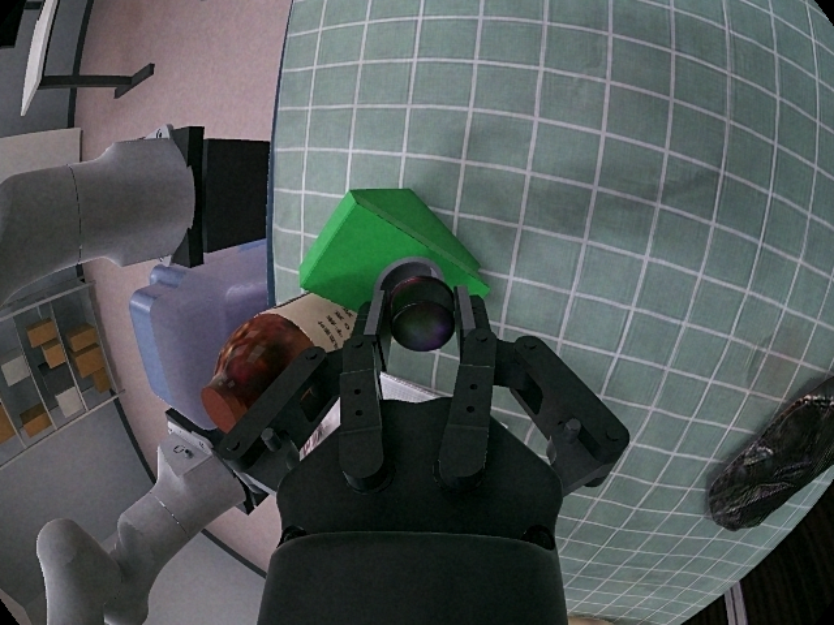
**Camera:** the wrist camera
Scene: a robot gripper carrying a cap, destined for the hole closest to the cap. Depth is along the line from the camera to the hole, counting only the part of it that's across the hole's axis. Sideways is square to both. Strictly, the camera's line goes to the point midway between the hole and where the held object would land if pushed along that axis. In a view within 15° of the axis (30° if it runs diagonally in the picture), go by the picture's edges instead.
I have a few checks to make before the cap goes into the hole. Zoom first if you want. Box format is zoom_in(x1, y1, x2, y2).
zoom_in(310, 230, 480, 400)
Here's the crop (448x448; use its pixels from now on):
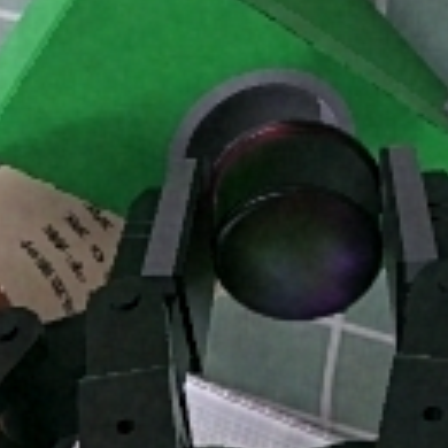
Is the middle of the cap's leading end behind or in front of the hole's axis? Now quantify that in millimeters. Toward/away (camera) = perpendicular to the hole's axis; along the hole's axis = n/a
In front, 6.1 mm
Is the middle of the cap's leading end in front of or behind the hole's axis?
In front
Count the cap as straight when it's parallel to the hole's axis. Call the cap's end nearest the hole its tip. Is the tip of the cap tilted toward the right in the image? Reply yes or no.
yes
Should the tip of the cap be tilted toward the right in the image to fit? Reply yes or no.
no
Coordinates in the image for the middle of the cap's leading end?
(296, 192)
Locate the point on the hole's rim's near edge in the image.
(227, 97)
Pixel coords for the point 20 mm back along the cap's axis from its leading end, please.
(297, 258)
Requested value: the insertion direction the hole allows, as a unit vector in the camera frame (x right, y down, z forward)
[-0.31, -0.55, 0.78]
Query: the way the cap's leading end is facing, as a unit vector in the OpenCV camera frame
[0.01, -0.59, 0.80]
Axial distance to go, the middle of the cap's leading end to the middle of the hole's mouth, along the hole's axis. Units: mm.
24.1 mm
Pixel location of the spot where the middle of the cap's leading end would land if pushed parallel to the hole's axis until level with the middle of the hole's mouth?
(260, 132)
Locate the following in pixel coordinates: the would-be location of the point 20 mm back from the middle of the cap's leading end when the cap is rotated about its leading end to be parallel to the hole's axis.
(332, 253)
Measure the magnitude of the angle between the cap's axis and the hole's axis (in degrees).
18°
